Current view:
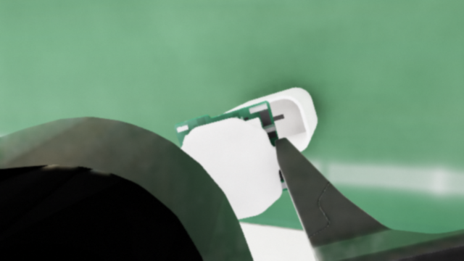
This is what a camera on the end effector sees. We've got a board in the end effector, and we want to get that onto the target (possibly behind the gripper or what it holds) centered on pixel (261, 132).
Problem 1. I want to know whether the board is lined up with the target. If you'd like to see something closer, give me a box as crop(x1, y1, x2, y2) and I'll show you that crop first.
crop(160, 21, 400, 261)
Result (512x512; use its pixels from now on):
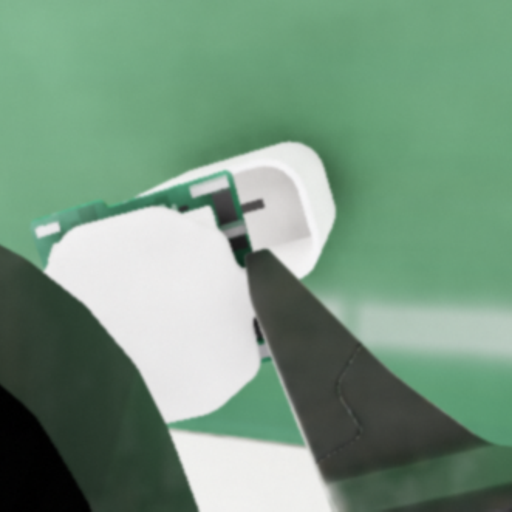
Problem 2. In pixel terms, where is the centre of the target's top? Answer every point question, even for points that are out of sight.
(216, 237)
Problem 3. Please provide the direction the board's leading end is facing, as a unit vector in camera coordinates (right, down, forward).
[0.07, -0.31, 0.95]
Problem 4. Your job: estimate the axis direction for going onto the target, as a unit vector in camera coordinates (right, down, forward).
[0.29, -0.19, 0.94]
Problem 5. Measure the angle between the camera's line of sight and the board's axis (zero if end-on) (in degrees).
23.0°
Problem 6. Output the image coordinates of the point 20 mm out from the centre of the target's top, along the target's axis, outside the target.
(193, 257)
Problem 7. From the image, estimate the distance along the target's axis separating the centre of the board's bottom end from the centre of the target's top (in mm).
36.8 mm
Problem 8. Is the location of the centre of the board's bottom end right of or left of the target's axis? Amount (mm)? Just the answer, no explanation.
Left, 2.0 mm
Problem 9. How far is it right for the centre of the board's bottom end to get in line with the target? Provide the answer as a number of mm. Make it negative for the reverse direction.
2.0
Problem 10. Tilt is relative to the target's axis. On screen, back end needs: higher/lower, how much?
Higher, 6.5°
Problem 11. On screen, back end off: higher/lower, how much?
Lower, 6.5°
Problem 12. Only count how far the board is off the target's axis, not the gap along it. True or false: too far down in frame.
True
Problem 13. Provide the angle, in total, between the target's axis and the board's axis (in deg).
14.4°
